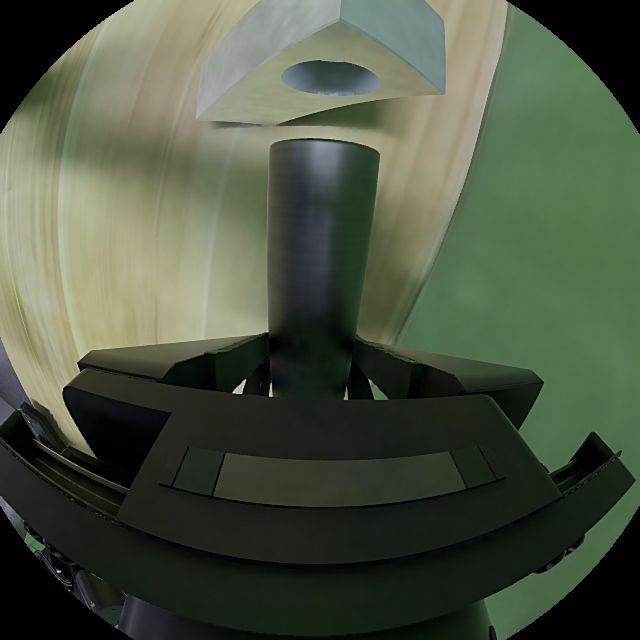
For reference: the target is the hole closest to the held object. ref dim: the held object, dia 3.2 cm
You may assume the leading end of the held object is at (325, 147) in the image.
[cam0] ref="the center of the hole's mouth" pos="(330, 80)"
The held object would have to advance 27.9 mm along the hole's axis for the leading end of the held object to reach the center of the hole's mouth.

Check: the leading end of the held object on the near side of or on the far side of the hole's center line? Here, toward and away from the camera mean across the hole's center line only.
near side
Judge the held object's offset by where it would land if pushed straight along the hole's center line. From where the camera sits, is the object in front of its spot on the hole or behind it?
in front
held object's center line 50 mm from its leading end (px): (314, 300)
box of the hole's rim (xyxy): [281, 59, 380, 95]
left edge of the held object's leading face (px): (270, 146)
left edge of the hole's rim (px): (281, 79)
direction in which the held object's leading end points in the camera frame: [0.07, -0.86, -0.50]
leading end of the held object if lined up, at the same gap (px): (325, 152)
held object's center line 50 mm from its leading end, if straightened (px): (314, 300)
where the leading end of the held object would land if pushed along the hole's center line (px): (331, 67)
